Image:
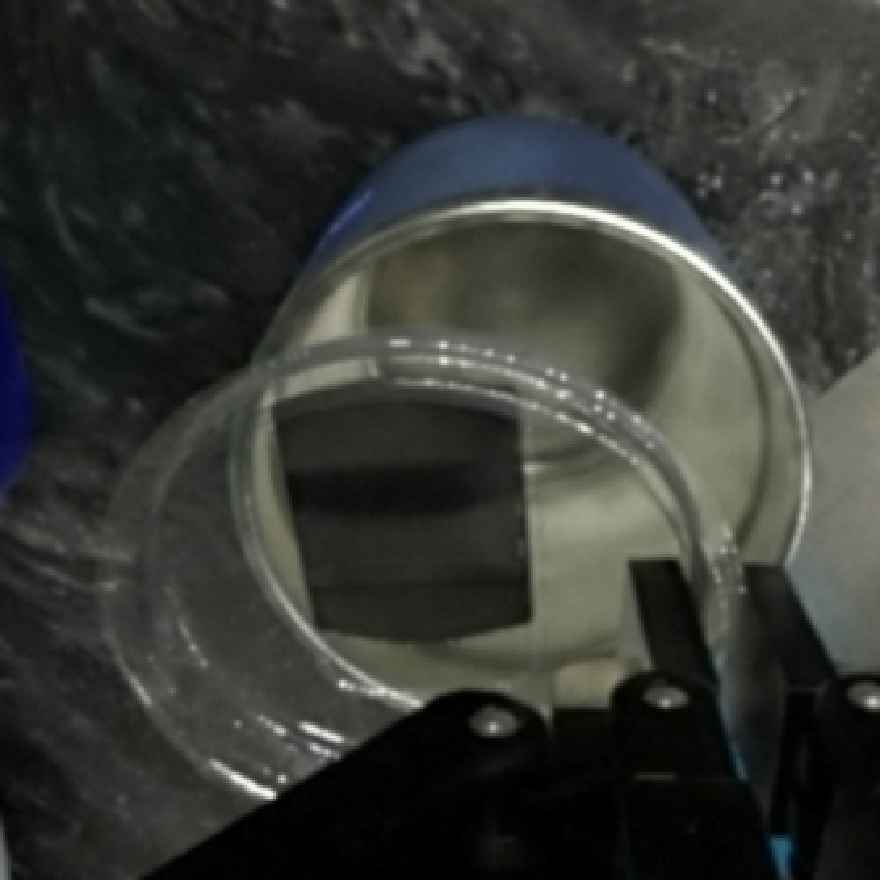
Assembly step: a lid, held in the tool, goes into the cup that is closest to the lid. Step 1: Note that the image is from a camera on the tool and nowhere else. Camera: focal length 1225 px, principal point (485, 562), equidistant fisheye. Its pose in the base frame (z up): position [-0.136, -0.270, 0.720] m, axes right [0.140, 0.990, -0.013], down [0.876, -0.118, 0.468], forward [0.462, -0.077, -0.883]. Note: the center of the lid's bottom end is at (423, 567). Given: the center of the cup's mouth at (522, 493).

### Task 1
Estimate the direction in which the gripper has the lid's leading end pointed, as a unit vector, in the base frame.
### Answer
[-0.18, 0.04, -0.98]
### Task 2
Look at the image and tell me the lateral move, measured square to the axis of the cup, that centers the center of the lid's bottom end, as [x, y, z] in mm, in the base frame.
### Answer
[-5.8, 15.5, 0.0]
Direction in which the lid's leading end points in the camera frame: [0.03, -0.62, 0.79]
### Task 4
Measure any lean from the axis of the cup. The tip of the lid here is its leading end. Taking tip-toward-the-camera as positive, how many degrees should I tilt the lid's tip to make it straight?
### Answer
-10 degrees
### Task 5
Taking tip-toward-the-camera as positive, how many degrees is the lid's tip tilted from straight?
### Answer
10 degrees
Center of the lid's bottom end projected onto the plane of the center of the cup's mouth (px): (427, 539)
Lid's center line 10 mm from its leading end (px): (418, 611)
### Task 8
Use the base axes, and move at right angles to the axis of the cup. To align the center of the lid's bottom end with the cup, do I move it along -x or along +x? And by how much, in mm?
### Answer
5.8 mm -x
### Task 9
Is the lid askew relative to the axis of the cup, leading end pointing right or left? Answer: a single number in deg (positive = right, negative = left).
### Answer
0
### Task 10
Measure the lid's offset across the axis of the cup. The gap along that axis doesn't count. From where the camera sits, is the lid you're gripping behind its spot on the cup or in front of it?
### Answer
Behind
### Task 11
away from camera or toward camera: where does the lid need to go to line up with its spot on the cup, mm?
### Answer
toward camera, 8.6 mm
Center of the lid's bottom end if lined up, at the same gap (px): (523, 519)
